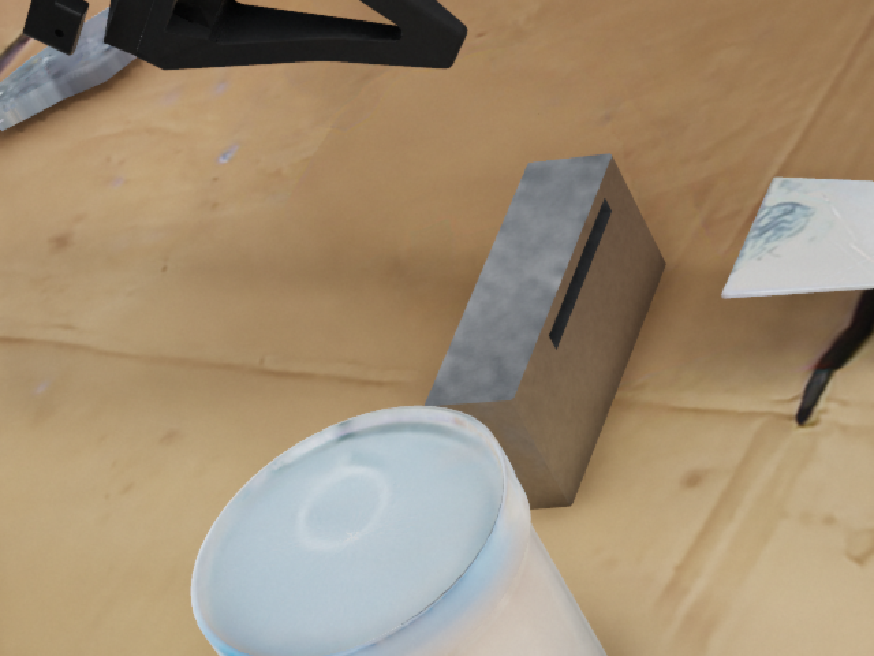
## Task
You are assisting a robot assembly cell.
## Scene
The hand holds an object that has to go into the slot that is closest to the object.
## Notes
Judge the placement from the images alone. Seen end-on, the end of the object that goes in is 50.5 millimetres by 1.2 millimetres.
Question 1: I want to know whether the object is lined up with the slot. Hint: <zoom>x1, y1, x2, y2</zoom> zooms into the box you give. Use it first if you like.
<zoom>414, 10, 874, 470</zoom>
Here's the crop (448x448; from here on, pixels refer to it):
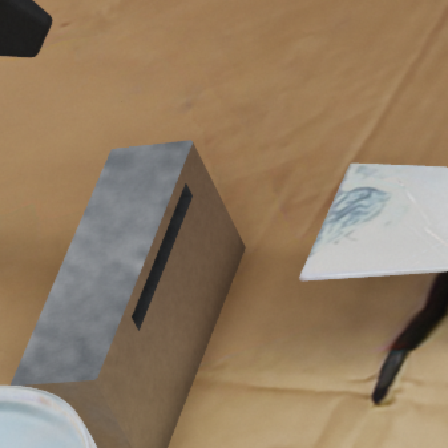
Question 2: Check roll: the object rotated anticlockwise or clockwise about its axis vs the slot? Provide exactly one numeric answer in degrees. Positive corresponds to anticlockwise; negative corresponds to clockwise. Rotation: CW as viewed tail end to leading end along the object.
-5
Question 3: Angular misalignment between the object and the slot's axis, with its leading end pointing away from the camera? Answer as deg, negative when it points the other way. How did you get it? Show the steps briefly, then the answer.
If it were straight, the object would be seen about 66° from end-on
It's seen about 70° from end-on
Its tail end leans 70 - 66 = 4° further from the camera, so its leading end points nearer to the camera
Answer: -4
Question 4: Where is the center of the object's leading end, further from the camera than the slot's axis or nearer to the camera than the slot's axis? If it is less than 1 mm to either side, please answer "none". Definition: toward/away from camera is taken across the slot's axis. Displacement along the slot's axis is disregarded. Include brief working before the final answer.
Leading end at (325, 220), slot at (162, 255)
Gap along the axis ≈ 52.8 mm
Pushed straight in, it lands at (154, 237)
Its miss has a component of 6.9 px nearer to the camera
Scale that way ≈ 1.63 px/mm
Offset = 6.9 / 1.63 = 4.2 mm
Answer: Nearer
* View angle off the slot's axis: 63 degrees
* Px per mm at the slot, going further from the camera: 1.6
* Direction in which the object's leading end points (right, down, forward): [-0.90, -0.01, 0.43]
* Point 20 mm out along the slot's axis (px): (226, 249)
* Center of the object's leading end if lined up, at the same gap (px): (333, 239)
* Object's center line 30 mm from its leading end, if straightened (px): (426, 211)
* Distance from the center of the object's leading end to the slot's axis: 6.9 mm
